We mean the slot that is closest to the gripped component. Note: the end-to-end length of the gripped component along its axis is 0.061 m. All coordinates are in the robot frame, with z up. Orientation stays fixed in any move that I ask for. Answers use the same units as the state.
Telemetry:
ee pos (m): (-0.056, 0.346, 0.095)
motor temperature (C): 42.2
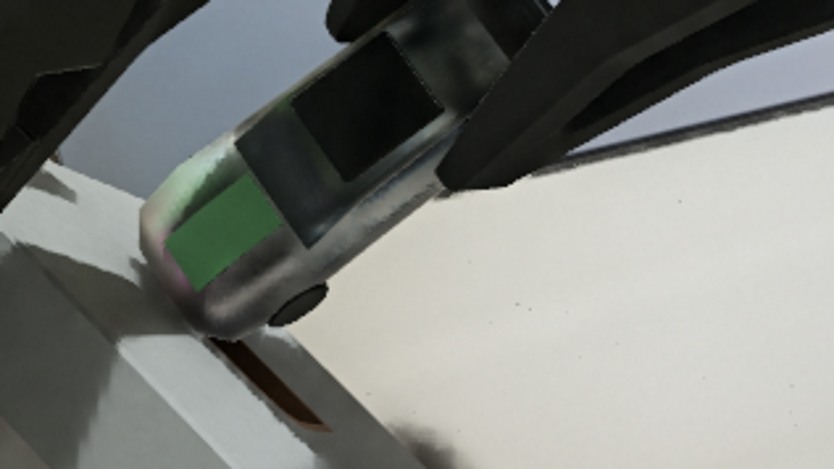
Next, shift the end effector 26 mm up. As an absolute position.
(-0.056, 0.346, 0.121)

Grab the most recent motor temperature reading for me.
42.2 C
